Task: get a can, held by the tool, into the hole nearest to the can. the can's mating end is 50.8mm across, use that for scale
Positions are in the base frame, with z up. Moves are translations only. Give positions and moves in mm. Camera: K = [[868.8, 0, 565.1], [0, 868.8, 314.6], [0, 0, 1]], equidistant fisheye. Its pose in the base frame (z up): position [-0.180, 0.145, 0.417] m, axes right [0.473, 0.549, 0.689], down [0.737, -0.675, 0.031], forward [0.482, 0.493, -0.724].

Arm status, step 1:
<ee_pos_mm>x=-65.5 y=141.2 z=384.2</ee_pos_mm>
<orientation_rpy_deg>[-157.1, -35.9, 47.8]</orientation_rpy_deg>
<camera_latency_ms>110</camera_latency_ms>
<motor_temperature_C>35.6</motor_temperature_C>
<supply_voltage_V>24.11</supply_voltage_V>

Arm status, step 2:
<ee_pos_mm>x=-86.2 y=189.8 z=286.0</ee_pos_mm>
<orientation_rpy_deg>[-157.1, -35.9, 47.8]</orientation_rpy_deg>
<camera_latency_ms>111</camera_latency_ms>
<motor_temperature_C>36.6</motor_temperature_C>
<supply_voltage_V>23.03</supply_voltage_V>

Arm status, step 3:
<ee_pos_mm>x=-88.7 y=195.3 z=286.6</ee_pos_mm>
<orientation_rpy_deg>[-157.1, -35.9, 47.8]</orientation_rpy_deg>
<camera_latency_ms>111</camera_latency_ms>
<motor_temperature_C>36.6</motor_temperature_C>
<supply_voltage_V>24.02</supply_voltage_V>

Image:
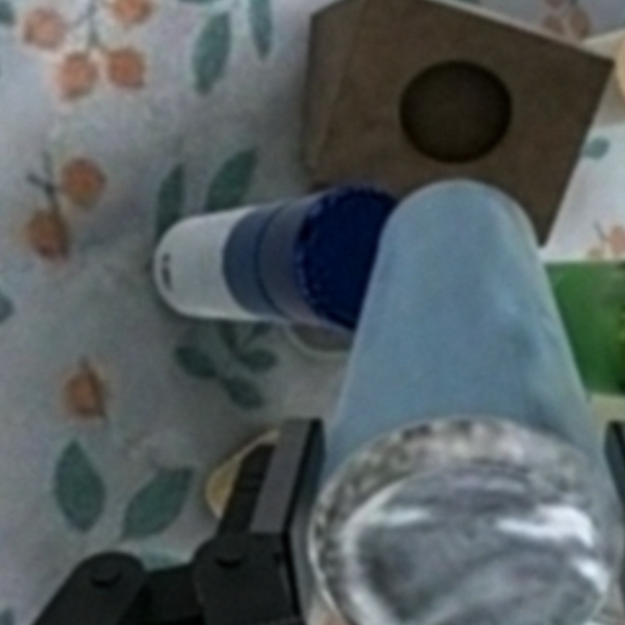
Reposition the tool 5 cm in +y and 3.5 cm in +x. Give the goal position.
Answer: x=-53.7 y=245.3 z=286.6
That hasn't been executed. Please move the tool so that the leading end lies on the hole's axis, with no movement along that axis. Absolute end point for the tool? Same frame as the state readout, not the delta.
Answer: x=-106.1 y=204.2 z=292.7
